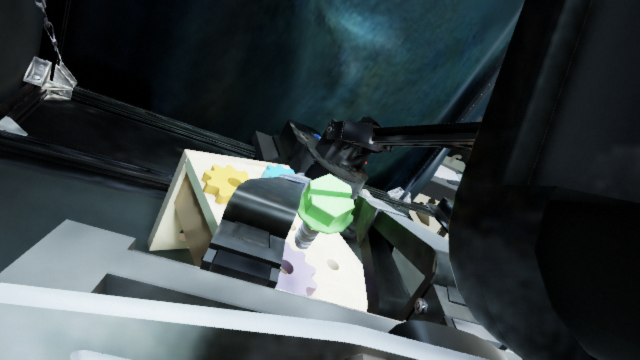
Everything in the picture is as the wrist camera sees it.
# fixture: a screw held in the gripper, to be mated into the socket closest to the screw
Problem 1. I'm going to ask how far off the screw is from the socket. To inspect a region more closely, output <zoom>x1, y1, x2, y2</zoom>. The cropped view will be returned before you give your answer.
<zoom>230, 170, 370, 310</zoom>
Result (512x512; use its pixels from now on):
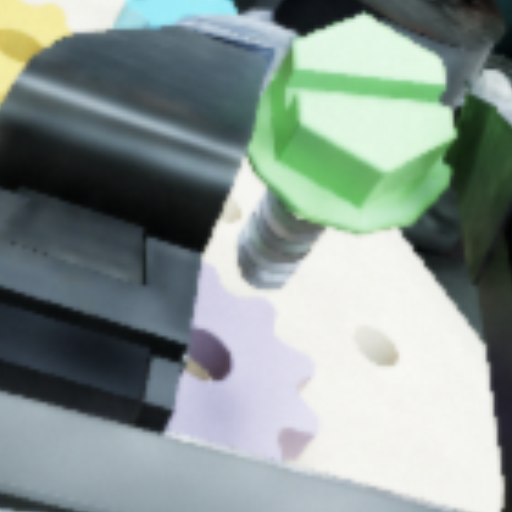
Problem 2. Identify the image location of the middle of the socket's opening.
(202,352)
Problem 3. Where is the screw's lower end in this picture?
(264,263)
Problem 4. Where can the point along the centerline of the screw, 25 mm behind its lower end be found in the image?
(305,201)
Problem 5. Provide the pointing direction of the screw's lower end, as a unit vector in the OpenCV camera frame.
[-0.32, 0.57, 0.75]
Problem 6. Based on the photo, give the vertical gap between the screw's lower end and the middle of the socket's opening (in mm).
25.5 mm
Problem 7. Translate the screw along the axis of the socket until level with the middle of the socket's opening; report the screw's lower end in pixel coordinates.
(202,355)
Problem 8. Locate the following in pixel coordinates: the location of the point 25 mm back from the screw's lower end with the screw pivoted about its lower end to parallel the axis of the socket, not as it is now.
(330,164)
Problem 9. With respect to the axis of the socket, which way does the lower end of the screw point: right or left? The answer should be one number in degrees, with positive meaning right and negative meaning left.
0
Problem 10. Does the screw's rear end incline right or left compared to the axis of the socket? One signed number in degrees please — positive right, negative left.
0
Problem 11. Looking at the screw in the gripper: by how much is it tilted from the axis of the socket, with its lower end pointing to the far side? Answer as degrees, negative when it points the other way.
26
